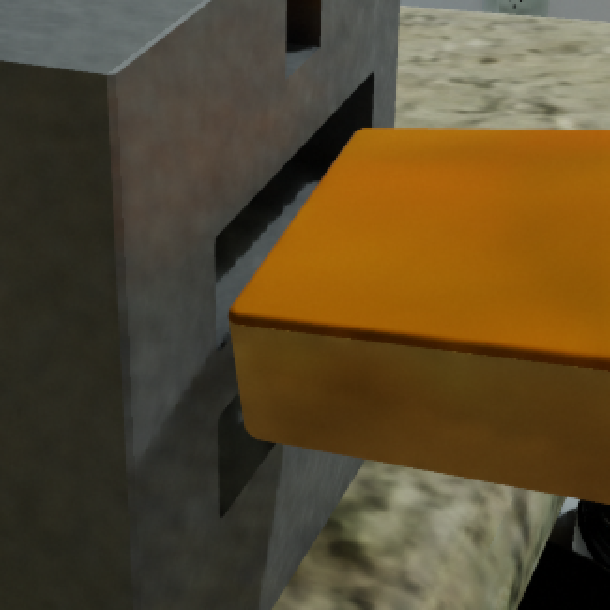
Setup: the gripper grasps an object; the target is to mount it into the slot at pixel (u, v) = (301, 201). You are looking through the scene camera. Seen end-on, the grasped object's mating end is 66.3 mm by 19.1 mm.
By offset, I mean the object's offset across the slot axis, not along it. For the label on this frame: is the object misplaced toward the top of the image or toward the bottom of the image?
Bottom

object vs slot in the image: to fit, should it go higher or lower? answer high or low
high

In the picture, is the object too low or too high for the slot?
It's too low in the picture.

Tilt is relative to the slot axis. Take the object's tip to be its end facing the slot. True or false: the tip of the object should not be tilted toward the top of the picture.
False

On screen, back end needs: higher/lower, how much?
Lower, 8.6°

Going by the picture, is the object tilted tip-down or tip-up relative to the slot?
tip-down

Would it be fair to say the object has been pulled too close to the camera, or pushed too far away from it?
pulled

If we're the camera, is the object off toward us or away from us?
toward us

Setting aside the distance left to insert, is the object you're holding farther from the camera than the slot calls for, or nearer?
Nearer
